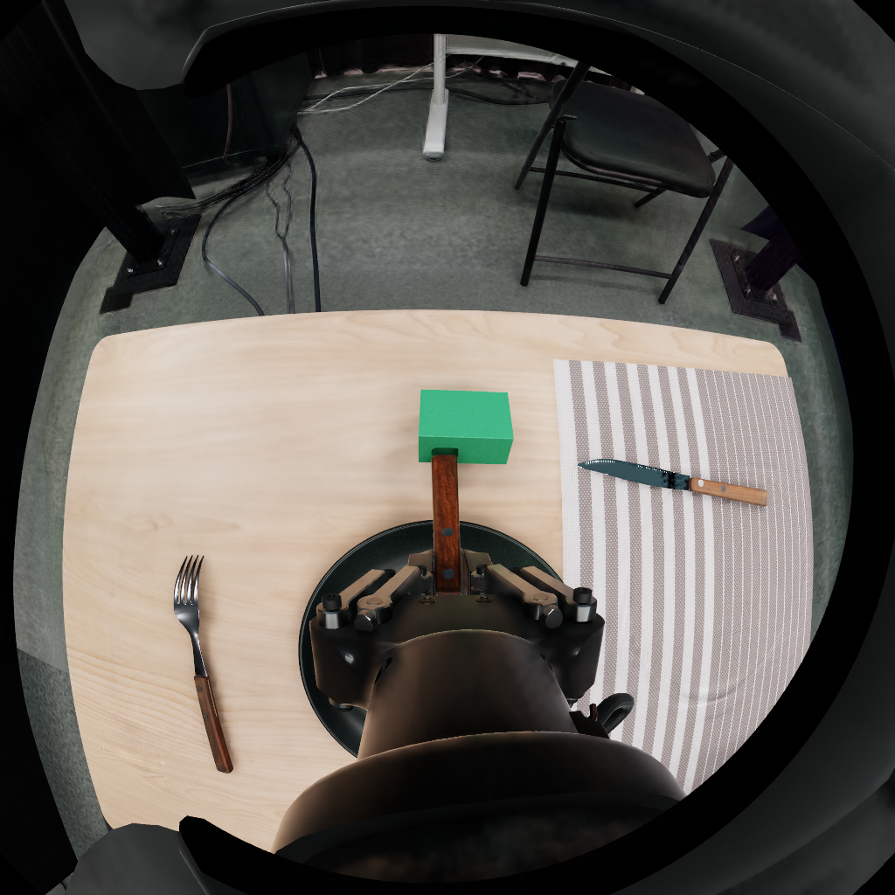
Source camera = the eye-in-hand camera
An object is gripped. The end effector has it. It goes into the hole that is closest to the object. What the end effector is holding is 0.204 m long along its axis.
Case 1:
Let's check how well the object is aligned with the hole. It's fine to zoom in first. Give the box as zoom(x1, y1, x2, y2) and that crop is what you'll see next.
zoom(420, 440, 540, 560)
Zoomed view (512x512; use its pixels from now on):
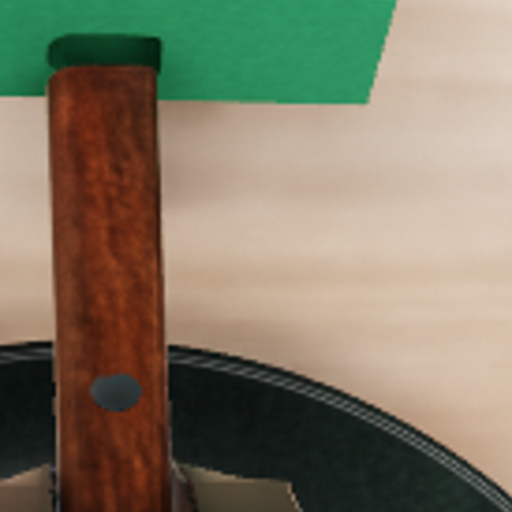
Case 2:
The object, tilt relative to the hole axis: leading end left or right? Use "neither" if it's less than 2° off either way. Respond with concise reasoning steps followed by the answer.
Leading end at [101, 84]
50 mm back along its center line: [109, 345]
If it were straight, that would be at [101, 374]
The difference has a component of 8.1 px right
At about 7.28 px/mm, that's 8.1 / 7.28 = 1.1 mm
Its tail end leans asin(1.1 / 50) = 1° that way, so its leading end points left
So: neither
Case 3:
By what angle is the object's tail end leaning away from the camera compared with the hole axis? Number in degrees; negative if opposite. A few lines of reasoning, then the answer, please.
Leading end at [101, 84]
50 mm back along its center line: [109, 345]
If it were straight, that would be at [101, 374]
The difference has a component of 24.6 px closer to the camera
At about 3.21 px/mm, that's 24.6 / 3.21 = 7.7 mm
Its tail end leans asin(7.7 / 50) = 9° that way, so its leading end points farther from the camera
So: -9
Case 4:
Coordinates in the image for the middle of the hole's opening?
[104, 57]
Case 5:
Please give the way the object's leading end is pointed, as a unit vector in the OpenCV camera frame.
[-0.03, -0.70, 0.72]
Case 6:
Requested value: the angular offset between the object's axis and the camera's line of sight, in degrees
46°
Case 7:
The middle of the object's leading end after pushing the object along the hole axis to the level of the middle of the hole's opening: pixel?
[101, 69]
